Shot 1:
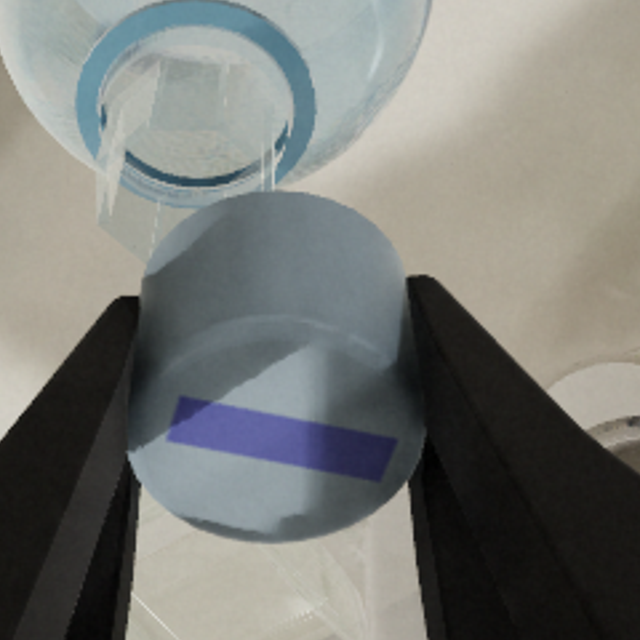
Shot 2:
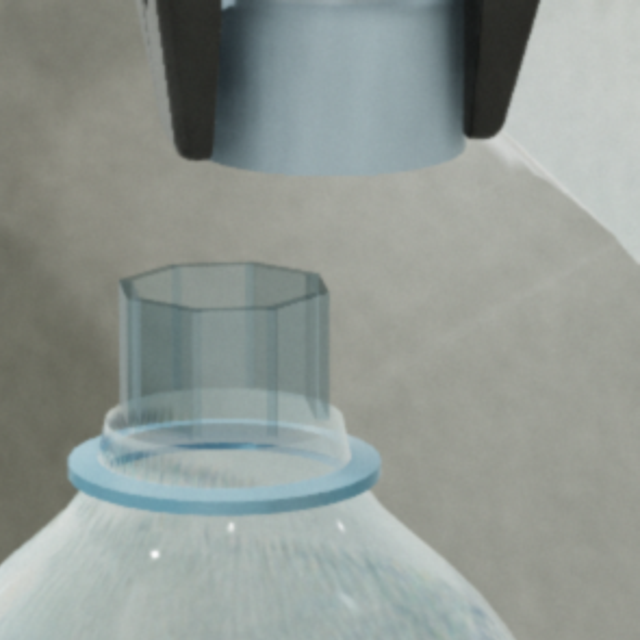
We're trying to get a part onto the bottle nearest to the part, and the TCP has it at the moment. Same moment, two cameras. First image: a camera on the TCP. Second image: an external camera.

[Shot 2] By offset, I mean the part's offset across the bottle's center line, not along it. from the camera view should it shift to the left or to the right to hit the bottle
to the left
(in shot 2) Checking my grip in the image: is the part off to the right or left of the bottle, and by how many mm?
Right, 10.9 mm
